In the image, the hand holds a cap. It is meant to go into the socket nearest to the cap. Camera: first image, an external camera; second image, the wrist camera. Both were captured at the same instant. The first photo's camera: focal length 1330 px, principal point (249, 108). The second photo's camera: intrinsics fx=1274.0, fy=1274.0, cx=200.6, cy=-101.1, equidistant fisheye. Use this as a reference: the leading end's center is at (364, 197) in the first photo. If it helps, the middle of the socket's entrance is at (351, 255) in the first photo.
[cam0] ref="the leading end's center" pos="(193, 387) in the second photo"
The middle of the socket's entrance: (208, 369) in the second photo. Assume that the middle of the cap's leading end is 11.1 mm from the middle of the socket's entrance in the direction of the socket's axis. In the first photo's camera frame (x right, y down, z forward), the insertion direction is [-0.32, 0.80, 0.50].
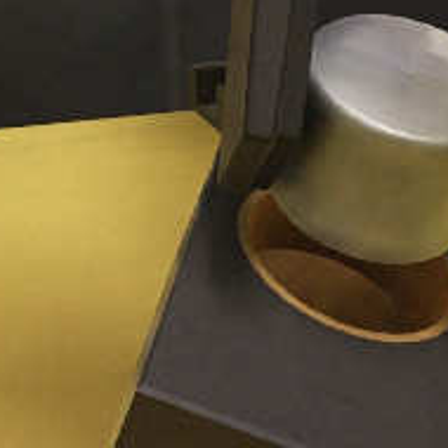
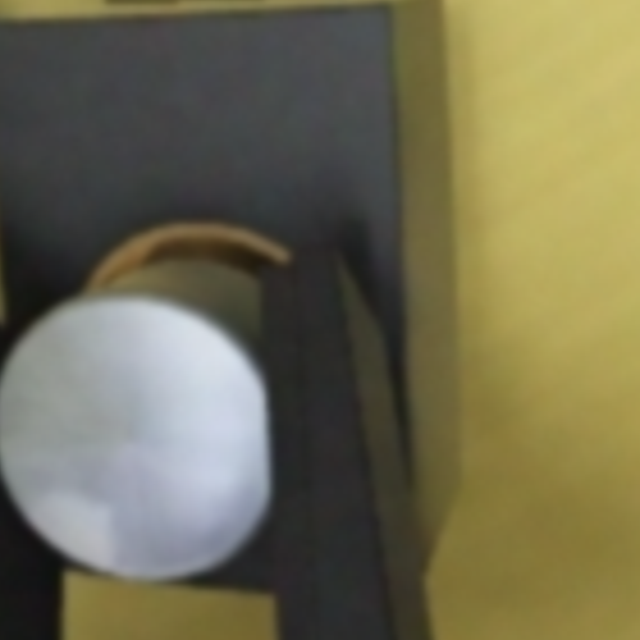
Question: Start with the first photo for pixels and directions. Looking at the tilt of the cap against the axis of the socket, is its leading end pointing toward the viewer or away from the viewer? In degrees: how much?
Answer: Away, 6.5 degrees

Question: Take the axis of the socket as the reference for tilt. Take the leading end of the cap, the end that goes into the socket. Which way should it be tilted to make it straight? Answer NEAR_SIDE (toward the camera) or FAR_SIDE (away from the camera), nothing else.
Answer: NEAR_SIDE
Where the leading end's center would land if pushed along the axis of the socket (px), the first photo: (336, 256)
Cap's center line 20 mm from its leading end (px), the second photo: (138, 436)
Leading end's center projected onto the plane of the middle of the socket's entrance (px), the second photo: (226, 357)

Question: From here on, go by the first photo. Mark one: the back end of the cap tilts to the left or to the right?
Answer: left

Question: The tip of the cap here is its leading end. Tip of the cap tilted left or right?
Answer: Right
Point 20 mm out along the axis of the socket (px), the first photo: (403, 148)
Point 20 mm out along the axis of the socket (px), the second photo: (144, 428)

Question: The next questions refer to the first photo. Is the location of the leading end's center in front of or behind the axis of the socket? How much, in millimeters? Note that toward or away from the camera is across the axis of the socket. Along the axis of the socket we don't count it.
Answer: In front, 2 mm
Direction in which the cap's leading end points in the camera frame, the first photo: [-0.22, 0.78, 0.58]

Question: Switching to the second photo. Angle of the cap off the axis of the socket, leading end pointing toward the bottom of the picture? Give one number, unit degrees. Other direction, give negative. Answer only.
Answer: 6.0

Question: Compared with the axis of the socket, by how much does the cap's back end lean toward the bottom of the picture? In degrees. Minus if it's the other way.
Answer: -6.0
